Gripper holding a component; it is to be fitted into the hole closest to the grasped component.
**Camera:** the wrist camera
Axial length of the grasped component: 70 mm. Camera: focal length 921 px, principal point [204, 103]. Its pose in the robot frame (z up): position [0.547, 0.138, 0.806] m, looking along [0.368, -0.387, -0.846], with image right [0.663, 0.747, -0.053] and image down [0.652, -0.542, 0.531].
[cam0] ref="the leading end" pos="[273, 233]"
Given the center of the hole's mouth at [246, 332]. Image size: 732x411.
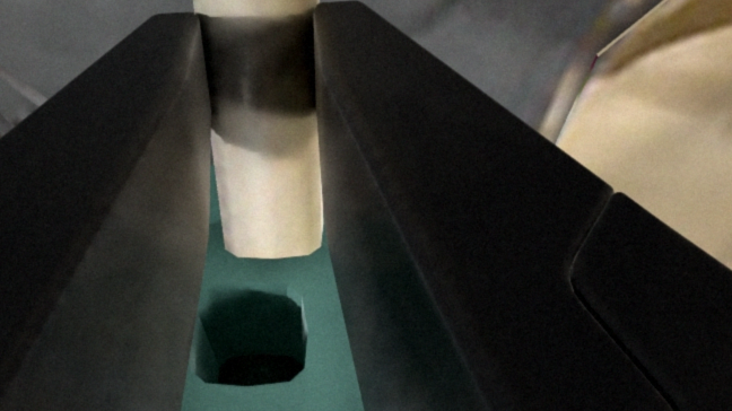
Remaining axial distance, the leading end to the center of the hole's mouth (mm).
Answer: Hard to tell from nearly end-on: probably 0 to 8 mm. A look from the side would settle it.
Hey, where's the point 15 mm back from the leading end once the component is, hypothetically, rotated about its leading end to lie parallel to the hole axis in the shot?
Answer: [267, 179]
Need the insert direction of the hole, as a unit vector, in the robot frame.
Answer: [0.69, -0.52, -0.51]
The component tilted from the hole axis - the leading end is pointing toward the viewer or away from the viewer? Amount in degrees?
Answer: 20 degrees toward
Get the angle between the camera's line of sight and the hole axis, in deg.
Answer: 14
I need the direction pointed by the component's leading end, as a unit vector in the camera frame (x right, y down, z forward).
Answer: [0.10, 0.74, 0.67]
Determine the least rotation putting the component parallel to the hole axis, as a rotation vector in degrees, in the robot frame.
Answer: [12, 16, 0]
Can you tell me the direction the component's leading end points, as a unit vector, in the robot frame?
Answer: [0.79, -0.59, -0.18]
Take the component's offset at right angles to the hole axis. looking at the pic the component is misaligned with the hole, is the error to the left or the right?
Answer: to the right
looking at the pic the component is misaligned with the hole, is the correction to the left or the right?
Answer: to the left
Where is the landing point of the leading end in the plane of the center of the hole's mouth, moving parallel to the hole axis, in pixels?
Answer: [274, 250]
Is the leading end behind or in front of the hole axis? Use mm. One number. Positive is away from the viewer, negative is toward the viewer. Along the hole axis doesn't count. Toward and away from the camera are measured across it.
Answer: 8.8
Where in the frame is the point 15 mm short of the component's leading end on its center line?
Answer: [265, 133]
